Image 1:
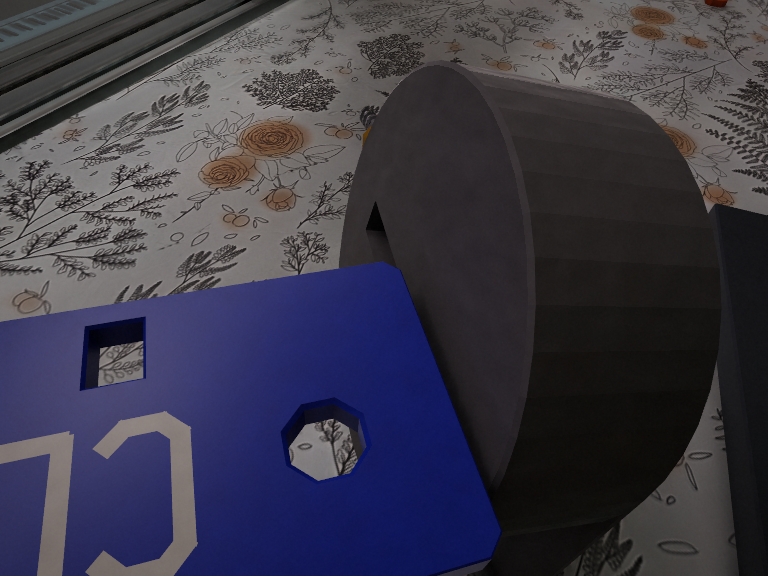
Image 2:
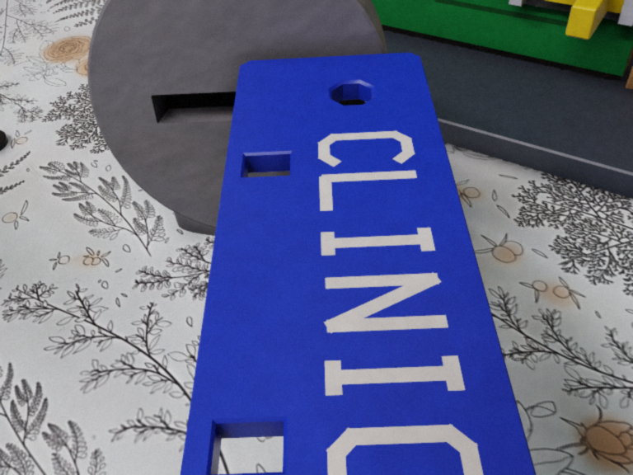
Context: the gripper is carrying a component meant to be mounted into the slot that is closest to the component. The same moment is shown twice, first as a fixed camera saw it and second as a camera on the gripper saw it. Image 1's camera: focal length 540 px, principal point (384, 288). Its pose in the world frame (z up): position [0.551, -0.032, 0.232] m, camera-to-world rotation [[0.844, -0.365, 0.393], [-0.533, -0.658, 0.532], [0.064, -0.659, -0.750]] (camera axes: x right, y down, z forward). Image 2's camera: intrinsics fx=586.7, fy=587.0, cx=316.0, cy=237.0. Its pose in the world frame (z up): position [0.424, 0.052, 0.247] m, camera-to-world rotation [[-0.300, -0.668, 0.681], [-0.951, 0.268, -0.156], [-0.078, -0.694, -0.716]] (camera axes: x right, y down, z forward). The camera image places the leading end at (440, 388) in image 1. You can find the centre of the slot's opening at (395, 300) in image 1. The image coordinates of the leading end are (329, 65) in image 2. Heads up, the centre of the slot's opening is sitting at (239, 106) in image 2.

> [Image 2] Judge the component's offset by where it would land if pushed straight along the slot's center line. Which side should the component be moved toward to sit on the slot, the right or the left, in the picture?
left
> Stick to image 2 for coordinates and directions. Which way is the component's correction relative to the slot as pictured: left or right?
Left
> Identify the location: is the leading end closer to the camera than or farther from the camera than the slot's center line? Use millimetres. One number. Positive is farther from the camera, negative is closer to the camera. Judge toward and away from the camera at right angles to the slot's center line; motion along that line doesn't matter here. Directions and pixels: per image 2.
-25.2
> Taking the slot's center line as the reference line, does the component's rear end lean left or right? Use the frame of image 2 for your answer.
Right
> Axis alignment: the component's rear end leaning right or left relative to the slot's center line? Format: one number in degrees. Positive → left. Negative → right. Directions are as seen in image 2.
-8
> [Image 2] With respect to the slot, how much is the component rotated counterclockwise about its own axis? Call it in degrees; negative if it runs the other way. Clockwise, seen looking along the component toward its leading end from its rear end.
-1
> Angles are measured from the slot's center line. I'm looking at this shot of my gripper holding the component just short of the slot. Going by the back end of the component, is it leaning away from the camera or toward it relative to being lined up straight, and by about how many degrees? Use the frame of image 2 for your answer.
Away from the camera, 11°
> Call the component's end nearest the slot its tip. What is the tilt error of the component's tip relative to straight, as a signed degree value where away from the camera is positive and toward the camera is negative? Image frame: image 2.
-11°
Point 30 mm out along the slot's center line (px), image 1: (268, 297)
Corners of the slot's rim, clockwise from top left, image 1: (375, 200), (439, 402), (421, 428), (365, 229)
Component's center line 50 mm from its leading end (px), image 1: (144, 452)
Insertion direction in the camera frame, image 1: [0.94, 0.03, 0.35]
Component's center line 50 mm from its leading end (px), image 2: (335, 161)
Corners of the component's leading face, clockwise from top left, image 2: (244, 60), (414, 51), (413, 71), (247, 79)
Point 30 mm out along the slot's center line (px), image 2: (223, 141)
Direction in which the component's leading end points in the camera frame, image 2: [-0.02, -0.72, 0.70]
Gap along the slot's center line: 3.7 mm
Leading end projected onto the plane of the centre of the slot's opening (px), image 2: (330, 62)
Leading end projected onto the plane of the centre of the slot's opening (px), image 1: (458, 387)
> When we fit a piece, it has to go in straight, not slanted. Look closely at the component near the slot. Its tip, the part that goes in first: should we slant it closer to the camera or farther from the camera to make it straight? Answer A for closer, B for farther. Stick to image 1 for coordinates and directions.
B
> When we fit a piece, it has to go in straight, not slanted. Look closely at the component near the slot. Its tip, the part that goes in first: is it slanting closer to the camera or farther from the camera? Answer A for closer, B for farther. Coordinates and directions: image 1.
A
